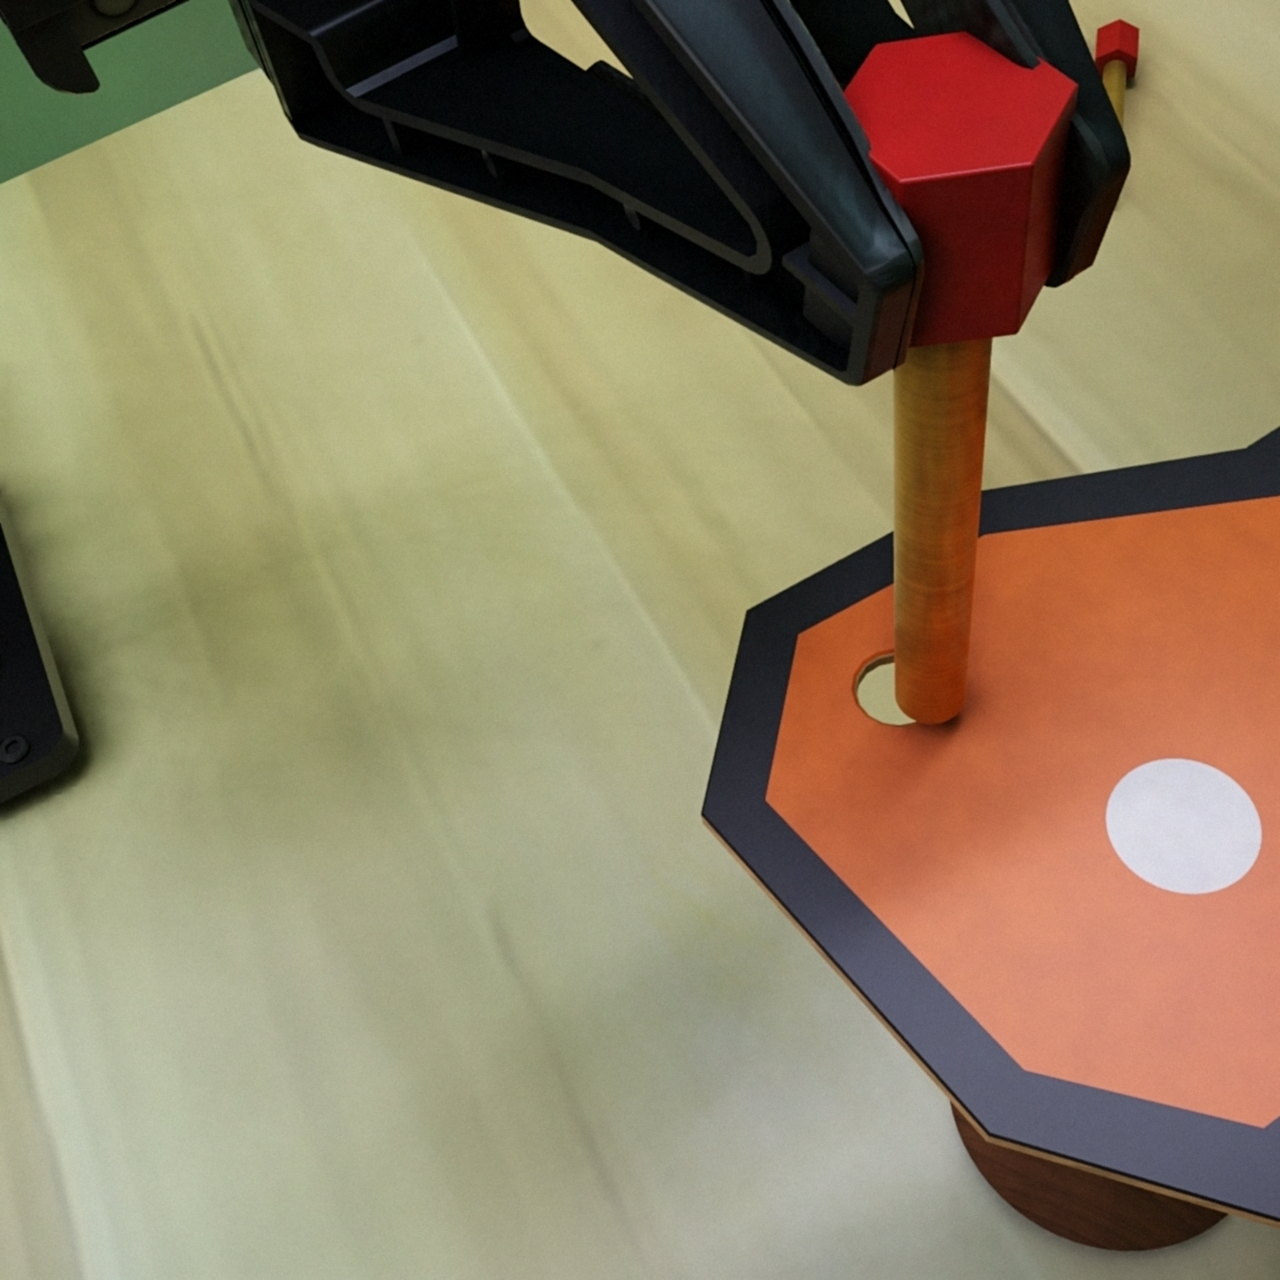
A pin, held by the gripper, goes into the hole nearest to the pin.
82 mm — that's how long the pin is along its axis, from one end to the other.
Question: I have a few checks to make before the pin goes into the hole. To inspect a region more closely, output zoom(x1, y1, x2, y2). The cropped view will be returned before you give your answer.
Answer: zoom(770, 510, 1090, 830)
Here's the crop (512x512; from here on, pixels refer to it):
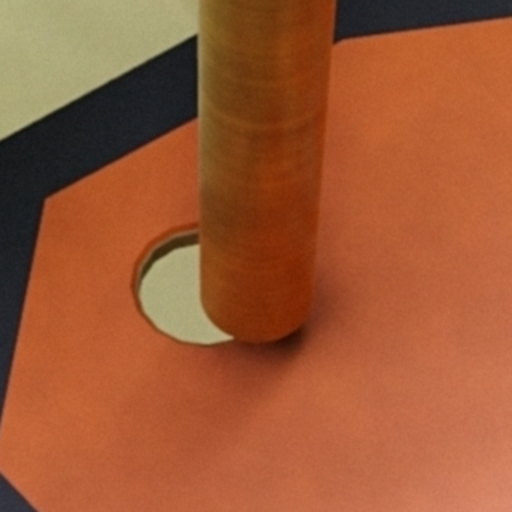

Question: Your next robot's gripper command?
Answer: Shift the pin 4 mm left and 3 mm farther from the camera. Then guide it straight in.
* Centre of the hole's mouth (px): (203, 283)
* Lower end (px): (255, 303)
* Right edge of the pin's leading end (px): (312, 305)
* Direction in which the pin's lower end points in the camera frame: [0.15, 0.53, 0.83]
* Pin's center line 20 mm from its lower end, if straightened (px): (263, 150)
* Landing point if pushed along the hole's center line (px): (254, 320)
